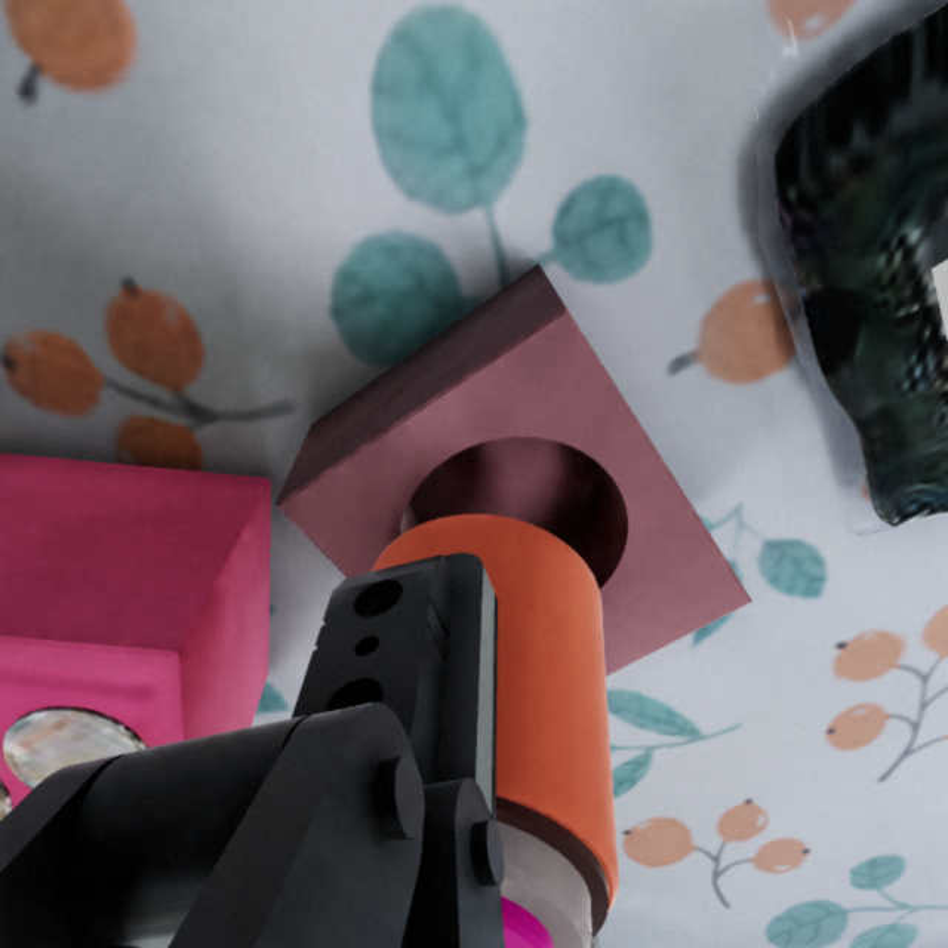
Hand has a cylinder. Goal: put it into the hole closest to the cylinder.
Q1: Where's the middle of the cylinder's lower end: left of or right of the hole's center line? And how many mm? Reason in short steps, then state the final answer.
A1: Leading end at (483, 602), hole at (514, 539)
Gap along the axis ≈ 10.2 mm
Pushed straight in, it lands at (480, 571)
Its miss has a component of 36.5 px left
Scale that way ≈ 4.93 px/mm
Offset = 36.5 / 4.93 = 7.4 mm
Answer: 7.4 mm left
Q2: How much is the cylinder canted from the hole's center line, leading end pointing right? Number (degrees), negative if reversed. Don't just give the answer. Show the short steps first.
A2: Leading end at (483, 602)
10 mm back along its center line: (476, 641)
If it were straight, that would be at (485, 638)
The difference has a component of 9.0 px left
At about 5.57 px/mm, that's 9.0 / 5.57 = 1.6 mm
Its back end leans asin(1.6 / 10) = 9° that way, so its leading end points right
Answer: +9
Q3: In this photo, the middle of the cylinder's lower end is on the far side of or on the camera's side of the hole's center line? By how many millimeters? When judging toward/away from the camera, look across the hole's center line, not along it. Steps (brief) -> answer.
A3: Leading end at (483, 602), hole at (514, 539)
Gap along the axis ≈ 10.2 mm
Pushed straight in, it lands at (480, 571)
Its miss has a component of 28.4 px away from the camera
Scale that way ≈ 4.08 px/mm
Offset = 28.4 / 4.08 = 7.0 mm
Answer: 7.0 mm to the far side
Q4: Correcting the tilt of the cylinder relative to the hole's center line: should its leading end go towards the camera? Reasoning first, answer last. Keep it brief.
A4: If it were straight, the cylinder would be seen about 39° from end-on
It's seen about 44° from end-on
Its back end leans 44 - 39 = 5° away from the camera, so its leading end points towards the camera
Answer: no
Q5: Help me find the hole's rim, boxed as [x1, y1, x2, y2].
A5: [400, 437, 628, 626]
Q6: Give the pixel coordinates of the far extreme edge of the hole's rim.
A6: (522, 628)
